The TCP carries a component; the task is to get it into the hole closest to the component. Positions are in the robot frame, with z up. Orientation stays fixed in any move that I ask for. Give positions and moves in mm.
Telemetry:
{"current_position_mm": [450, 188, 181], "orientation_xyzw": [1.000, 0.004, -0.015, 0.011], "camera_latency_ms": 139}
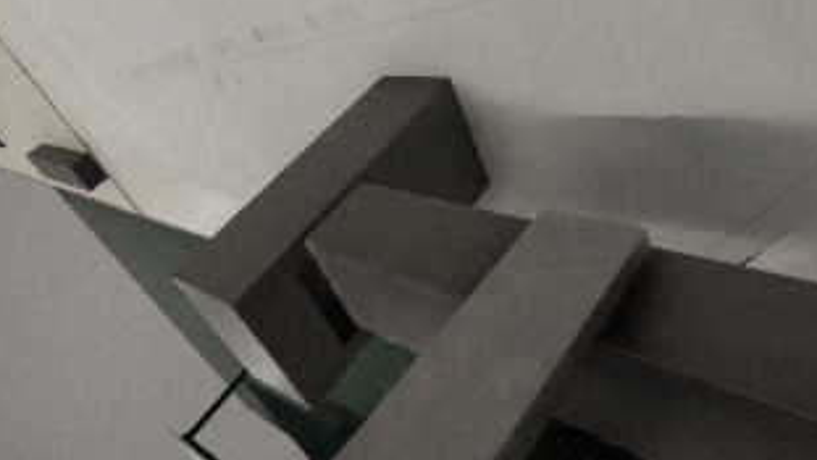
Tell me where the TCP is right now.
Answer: [450, 188, 181]
